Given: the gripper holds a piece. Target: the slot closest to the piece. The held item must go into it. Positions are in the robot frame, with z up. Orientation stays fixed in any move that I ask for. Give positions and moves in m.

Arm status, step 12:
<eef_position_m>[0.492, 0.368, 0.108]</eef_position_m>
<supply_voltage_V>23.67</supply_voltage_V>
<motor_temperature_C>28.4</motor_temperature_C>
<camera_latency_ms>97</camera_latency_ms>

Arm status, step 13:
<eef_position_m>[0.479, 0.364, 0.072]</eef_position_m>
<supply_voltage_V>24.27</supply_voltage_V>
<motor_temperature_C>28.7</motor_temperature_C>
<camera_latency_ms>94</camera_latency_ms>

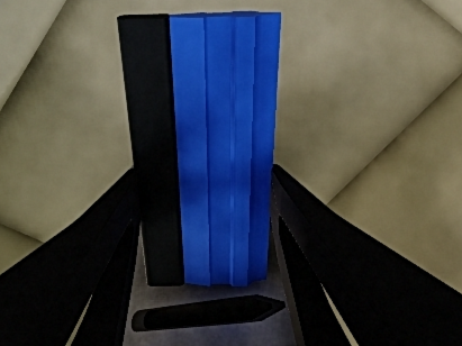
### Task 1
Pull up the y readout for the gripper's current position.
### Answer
0.364 m

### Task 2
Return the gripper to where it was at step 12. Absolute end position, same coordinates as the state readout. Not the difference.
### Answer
[0.492, 0.368, 0.108]
